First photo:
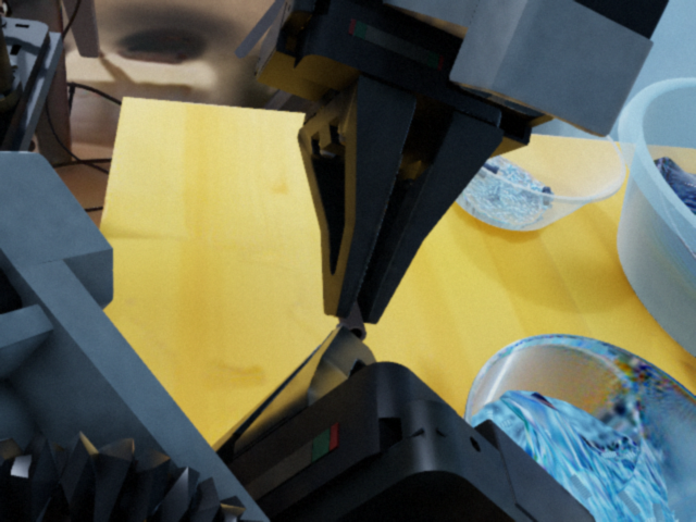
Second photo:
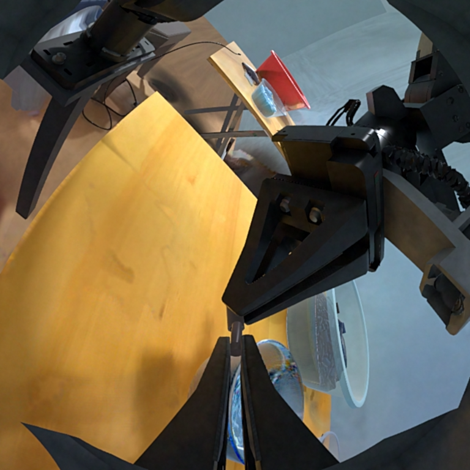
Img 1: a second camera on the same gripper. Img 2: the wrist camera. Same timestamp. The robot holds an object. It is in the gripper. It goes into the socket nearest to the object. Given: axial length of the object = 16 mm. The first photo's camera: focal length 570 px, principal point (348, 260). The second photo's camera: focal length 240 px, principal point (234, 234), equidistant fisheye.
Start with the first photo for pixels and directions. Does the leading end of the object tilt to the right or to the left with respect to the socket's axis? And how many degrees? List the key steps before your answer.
Leading end at (342, 327)
10 mm back along its center line: (340, 346)
If it were straight, that would be at (346, 347)
The difference has a component of 5.5 px to the left
At about 3.06 px/mm, that's 5.5 / 3.06 = 1.8 mm
Its back end leans asin(1.8 / 10) = 10° that way, so its leading end points to the right
=> right, 10°
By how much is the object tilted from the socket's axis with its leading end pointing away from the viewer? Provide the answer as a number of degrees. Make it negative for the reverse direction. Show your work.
If it were straight, the object would be seen about 41° from end-on
It's seen about 38° from end-on
Its back end leans 41 - 38 = 3° toward the viewer, so its leading end points away from the viewer
=> 3
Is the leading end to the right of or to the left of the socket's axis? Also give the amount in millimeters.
left, 3.7 mm
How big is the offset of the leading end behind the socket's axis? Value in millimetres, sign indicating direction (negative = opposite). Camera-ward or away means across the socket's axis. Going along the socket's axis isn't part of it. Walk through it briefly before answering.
The first photo: leading end at (342, 327), socket at (354, 335)
The second photo: leading end at (237, 324), socket at (236, 328)
Let g be the gap along the axis, d the offset away from the first photo's camera, and s the offset to the right in the first photo
s ≈ -3.7 mm
In the first photo it looks -3.5 mm out along the axis: 0.67 g + 0.75 d + 0.01 s = -3.5
In the second photo it looks 0.6 mm across the axis (right is positive): -0.58 d + 0.81 s = 0.6
Solving: g = 1.8 mm, d = -6.2 mm
=> -6.2
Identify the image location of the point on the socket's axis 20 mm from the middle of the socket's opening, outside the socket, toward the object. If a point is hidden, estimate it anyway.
(364, 375)
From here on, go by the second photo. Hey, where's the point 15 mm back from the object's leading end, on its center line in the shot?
(235, 350)
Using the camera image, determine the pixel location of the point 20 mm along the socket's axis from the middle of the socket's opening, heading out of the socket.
(238, 365)
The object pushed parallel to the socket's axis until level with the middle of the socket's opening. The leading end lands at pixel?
(237, 321)
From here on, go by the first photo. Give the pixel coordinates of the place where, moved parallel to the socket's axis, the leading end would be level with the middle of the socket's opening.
(341, 324)
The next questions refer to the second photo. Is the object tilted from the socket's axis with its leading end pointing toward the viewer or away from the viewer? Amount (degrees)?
away, 9°
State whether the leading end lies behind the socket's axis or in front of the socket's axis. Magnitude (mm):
in front, 7.3 mm
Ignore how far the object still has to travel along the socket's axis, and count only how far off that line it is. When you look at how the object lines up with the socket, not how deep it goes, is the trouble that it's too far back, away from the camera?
No
